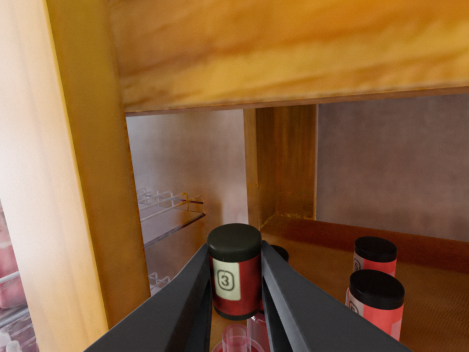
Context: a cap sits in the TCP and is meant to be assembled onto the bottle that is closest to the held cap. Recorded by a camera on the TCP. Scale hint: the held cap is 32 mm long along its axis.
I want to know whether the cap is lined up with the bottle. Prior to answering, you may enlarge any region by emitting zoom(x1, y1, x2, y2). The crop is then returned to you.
zoom(160, 162, 350, 352)
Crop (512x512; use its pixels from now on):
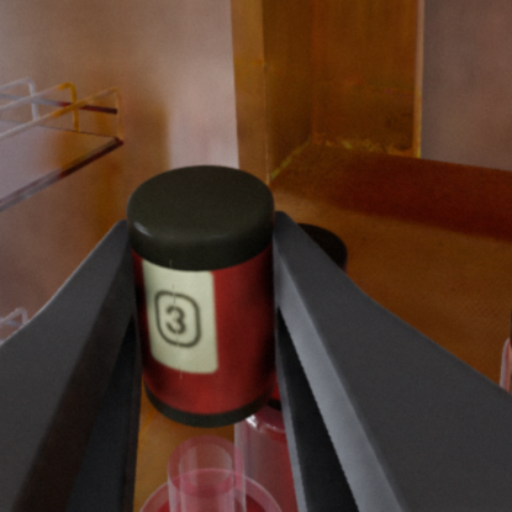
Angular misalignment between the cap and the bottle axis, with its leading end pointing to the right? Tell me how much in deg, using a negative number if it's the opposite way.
0
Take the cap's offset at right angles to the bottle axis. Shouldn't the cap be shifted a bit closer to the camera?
No
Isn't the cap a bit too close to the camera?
Yes
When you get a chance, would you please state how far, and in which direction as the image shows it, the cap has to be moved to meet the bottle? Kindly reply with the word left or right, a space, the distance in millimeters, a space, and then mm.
left 1.5 mm
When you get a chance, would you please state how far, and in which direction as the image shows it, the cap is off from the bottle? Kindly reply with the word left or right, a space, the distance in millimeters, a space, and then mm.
right 1.5 mm
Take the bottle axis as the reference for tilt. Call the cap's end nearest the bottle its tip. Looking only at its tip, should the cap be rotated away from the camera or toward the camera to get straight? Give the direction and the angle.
Toward the camera, 3°
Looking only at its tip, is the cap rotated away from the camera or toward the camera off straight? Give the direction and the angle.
Away from the camera, 3°
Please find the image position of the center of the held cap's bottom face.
[210, 373]
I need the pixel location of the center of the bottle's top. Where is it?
[205, 464]
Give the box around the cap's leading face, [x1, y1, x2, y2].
[142, 328, 277, 427]
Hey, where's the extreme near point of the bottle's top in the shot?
[207, 498]
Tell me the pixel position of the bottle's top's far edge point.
[204, 434]
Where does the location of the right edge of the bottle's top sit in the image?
[244, 462]
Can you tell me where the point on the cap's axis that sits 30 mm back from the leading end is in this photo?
[200, 206]
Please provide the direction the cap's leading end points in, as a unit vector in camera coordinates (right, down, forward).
[0.05, 0.96, 0.27]
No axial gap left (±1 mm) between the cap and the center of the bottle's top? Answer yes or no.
No
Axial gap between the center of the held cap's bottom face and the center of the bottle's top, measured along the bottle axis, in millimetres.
18.9 mm
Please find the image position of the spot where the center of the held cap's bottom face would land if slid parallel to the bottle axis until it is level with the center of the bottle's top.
[215, 471]
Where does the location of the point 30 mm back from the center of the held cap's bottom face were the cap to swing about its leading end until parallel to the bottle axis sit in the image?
[201, 201]
